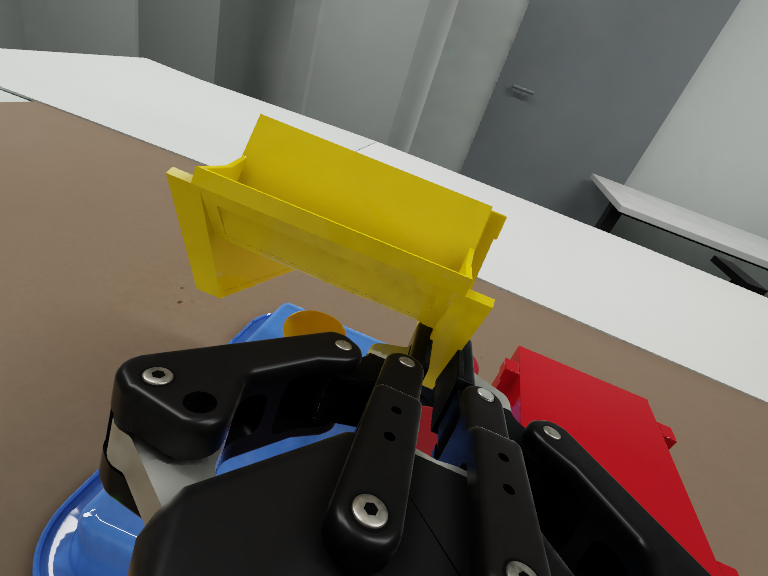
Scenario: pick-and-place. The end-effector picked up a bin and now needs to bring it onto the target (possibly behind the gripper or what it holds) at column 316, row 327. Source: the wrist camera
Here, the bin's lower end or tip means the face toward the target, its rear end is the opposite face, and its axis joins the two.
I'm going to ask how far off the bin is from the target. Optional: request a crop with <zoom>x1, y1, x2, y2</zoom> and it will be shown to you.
<zoom>130, 50, 560, 480</zoom>
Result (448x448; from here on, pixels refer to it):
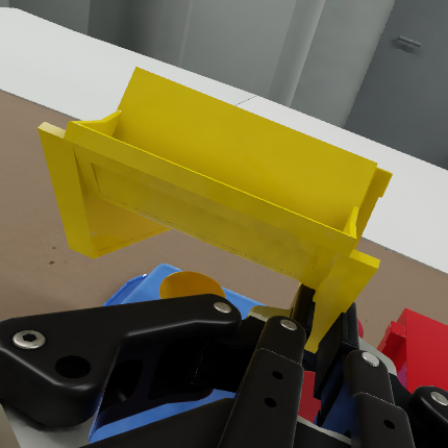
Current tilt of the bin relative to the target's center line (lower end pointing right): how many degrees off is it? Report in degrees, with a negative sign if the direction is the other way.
-4
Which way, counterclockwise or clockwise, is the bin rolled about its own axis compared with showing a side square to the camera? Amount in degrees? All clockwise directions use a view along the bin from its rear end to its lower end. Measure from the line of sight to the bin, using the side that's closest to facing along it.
Clockwise, 7°
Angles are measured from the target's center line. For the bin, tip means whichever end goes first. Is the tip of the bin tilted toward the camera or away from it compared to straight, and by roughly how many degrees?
Toward the camera, 18°
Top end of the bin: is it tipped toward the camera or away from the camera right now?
away
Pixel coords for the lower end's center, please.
(226, 264)
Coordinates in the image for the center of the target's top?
(194, 288)
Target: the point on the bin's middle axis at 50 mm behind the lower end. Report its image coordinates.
(258, 181)
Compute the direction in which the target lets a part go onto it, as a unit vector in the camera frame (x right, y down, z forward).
[-0.30, 0.81, 0.50]
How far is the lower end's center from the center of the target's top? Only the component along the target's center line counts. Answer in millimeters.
24 mm
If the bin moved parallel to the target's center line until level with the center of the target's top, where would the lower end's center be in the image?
(216, 295)
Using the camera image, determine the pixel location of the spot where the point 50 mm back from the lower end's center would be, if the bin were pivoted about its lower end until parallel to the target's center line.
(251, 186)
